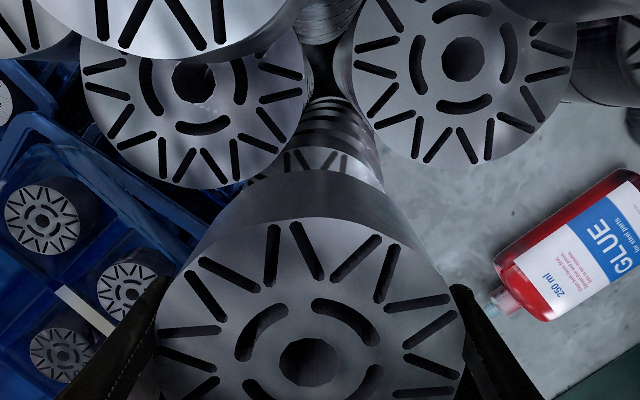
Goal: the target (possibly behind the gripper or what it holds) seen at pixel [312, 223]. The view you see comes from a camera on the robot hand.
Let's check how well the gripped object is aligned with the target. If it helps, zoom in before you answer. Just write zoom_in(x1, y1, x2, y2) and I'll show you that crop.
zoom_in(140, 10, 490, 360)
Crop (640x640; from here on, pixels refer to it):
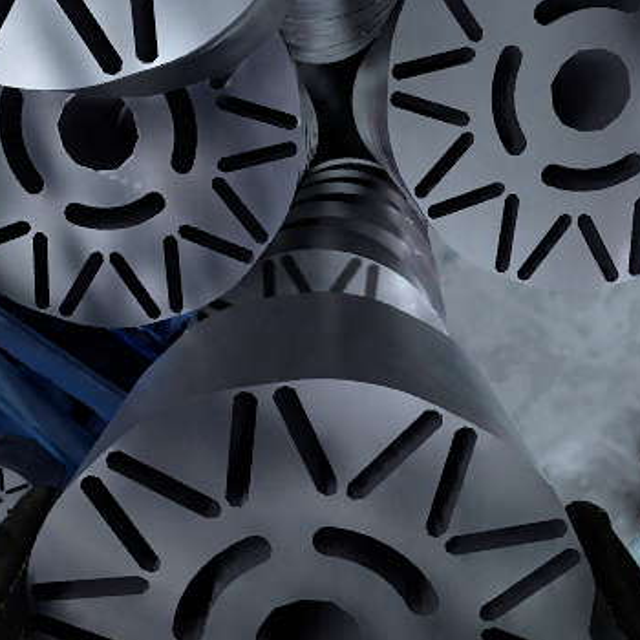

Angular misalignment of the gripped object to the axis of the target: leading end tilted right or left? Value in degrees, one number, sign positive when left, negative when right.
0

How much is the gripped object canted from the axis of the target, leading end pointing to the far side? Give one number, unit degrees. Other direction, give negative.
-1

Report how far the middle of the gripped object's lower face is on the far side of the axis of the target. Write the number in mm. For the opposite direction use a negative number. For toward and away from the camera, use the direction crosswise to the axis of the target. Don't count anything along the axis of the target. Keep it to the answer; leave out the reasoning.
-3.4

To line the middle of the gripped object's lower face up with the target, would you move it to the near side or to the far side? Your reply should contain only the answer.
Far side

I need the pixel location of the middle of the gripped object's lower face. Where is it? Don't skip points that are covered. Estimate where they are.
(315, 489)

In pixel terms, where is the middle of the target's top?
(316, 389)

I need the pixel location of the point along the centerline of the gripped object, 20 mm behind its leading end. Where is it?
(313, 553)

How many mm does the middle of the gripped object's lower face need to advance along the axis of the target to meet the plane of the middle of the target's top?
60.3 mm

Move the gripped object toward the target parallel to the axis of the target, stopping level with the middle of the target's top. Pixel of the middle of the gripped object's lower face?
(318, 377)
